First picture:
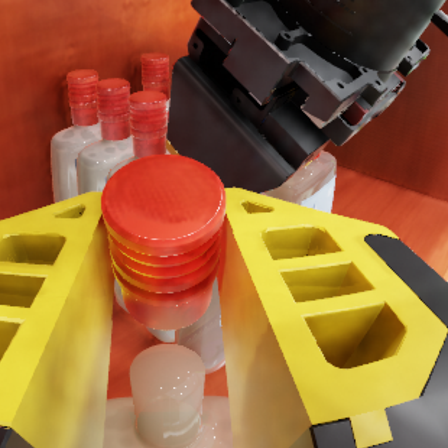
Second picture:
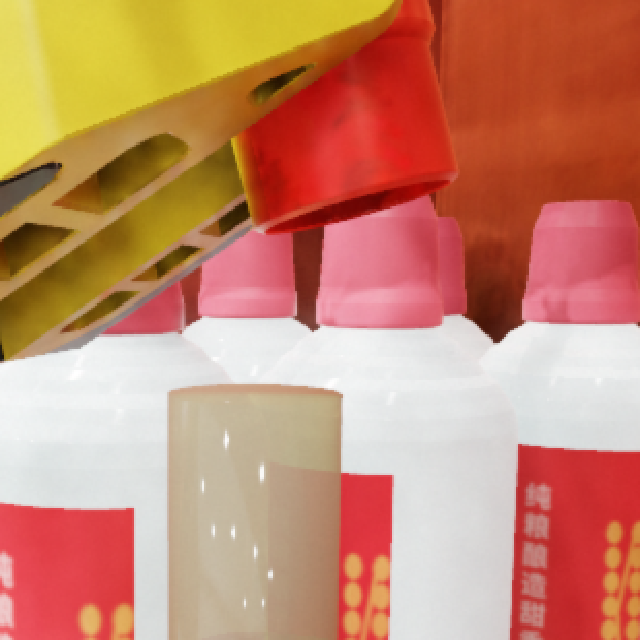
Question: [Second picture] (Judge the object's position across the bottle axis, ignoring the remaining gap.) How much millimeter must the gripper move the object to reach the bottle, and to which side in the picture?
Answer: 10.1 mm to the left
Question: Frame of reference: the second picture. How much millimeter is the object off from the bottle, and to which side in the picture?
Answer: 10.1 mm to the right
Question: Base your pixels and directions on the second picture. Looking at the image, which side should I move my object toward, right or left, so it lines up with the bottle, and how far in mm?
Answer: Left, 10.1 mm
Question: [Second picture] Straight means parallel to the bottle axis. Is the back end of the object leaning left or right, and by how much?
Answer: Left, 15°
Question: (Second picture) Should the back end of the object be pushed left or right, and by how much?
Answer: Right, 15°
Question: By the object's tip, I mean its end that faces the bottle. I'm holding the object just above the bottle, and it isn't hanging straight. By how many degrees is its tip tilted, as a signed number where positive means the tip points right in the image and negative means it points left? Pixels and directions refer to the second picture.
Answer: 15°
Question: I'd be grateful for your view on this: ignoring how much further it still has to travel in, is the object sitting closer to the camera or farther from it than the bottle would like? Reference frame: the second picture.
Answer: closer
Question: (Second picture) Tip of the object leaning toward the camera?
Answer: Yes
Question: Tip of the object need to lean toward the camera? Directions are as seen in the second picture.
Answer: No
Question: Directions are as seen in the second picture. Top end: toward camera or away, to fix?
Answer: toward
